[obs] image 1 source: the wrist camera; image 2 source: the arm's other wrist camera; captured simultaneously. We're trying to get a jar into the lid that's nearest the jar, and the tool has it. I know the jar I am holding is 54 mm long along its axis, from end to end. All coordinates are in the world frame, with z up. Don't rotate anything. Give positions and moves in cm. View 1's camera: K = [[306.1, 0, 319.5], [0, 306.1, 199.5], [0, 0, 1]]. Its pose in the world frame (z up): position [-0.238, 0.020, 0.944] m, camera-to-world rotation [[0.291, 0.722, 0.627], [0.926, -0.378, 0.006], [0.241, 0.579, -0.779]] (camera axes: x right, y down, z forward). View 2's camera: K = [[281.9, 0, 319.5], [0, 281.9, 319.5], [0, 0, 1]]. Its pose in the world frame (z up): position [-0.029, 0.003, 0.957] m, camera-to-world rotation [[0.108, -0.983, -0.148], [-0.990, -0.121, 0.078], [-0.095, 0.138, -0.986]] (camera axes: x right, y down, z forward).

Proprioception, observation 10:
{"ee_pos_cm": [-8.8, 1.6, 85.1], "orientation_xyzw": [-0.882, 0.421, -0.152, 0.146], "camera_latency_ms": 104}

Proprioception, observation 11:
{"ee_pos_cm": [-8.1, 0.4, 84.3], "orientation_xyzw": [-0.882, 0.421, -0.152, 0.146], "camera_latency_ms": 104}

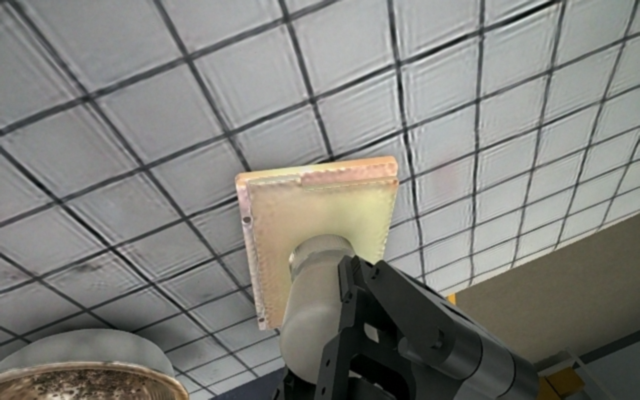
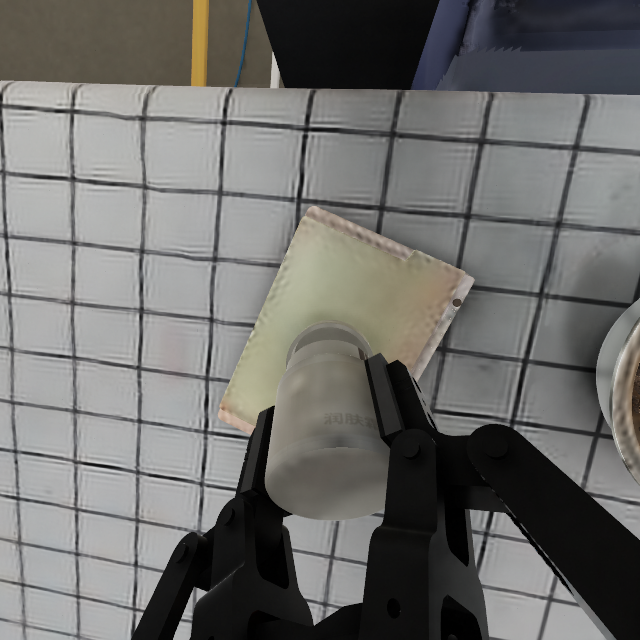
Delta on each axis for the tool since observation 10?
[0.7, -1.2, -0.8]
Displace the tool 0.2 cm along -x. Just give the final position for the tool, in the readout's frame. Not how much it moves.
[-8.3, 0.4, 84.3]
